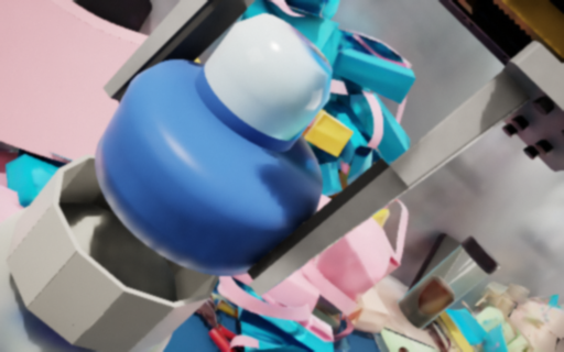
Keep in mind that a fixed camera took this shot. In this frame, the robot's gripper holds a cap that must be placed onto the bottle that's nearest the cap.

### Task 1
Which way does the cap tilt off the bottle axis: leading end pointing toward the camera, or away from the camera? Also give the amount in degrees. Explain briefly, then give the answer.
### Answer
If it were straight, the cap would be seen about 64° from end-on
It's seen about 54° from end-on
Its back end leans 64 - 54 = 10° toward the camera, so its leading end points away from the camera
Final answer: Away, 10°
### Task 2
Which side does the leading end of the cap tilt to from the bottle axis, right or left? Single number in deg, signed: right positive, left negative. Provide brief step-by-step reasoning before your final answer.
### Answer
Leading end at (196, 189)
50 mm back along its center line: (298, 59)
If it were straight, that would be at (314, 63)
The difference has a component of 14.4 px left
At about 3.96 px/mm, that's 14.4 / 3.96 = 3.6 mm
Its back end leans asin(3.6 / 50) = 4° that way, so its leading end points right
Final answer: 4
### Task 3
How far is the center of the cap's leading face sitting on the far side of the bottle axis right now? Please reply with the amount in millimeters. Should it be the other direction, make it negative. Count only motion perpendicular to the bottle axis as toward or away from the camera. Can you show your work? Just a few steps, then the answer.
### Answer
Leading end at (196, 189), bottle at (146, 224)
Gap along the axis ≈ 13.0 mm
Pushed straight on, it lands at (169, 217)
Its miss has a component of 19.9 px away from the camera
Scale that way ≈ 1.85 px/mm
Offset = 19.9 / 1.85 = 10.8 mm
Final answer: 10.8
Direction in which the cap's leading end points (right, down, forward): [-0.59, 0.65, 0.48]
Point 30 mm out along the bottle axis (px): (214, 151)
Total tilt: 11°
